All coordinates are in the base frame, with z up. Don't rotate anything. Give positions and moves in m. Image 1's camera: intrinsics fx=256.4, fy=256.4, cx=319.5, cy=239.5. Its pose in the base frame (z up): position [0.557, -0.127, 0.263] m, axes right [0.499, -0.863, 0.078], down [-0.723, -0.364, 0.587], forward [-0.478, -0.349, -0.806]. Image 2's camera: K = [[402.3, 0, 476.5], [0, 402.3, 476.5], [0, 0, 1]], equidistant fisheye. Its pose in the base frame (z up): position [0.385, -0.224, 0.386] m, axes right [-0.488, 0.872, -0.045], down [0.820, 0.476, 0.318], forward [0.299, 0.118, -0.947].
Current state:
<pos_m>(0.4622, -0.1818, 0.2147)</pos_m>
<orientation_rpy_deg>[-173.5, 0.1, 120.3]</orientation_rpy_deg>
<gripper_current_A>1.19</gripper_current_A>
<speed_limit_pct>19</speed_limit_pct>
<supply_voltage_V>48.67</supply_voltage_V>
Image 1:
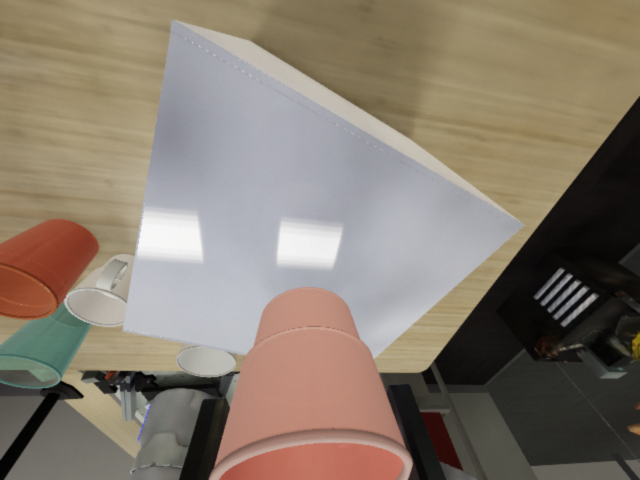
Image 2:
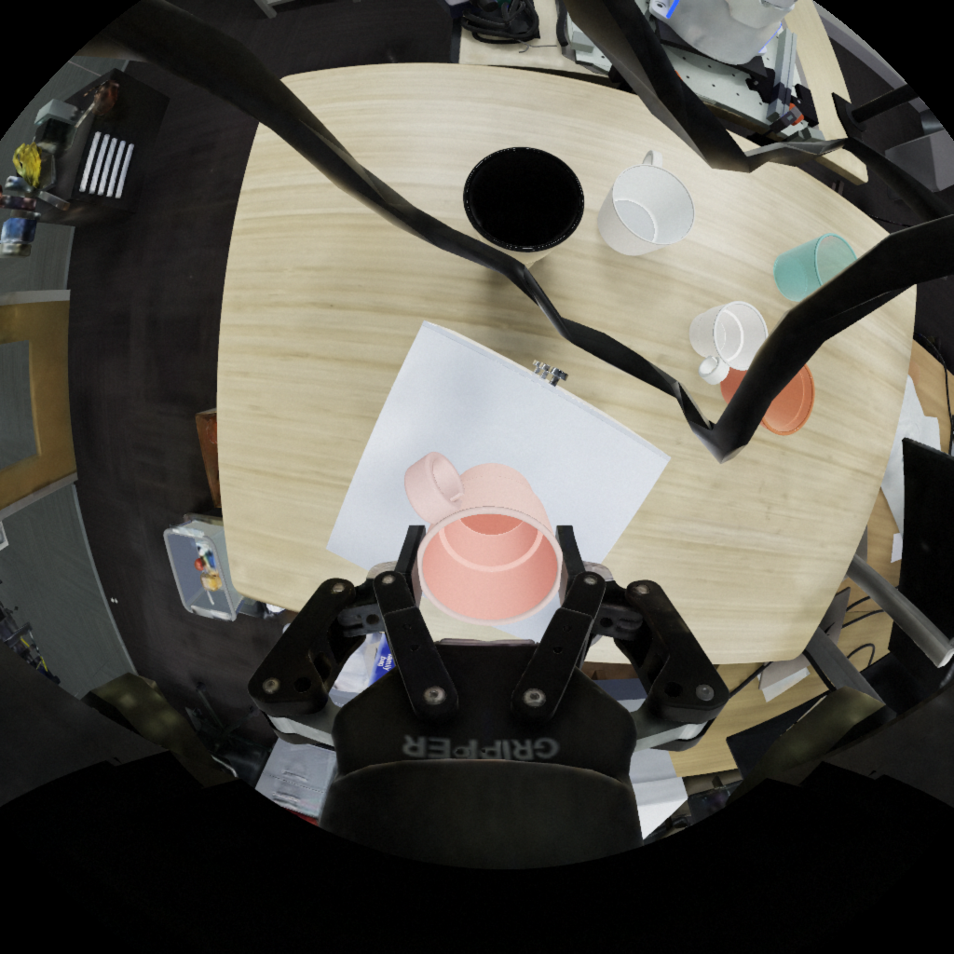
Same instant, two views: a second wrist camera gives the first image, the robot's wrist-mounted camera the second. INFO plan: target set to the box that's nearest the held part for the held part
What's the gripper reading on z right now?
0.2147 m

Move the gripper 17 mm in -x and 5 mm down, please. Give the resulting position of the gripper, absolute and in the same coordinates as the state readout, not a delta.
(0.4452, -0.1818, 0.2097)

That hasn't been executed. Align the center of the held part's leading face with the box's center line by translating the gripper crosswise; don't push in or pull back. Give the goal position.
(0.4722, -0.1773, 0.2147)
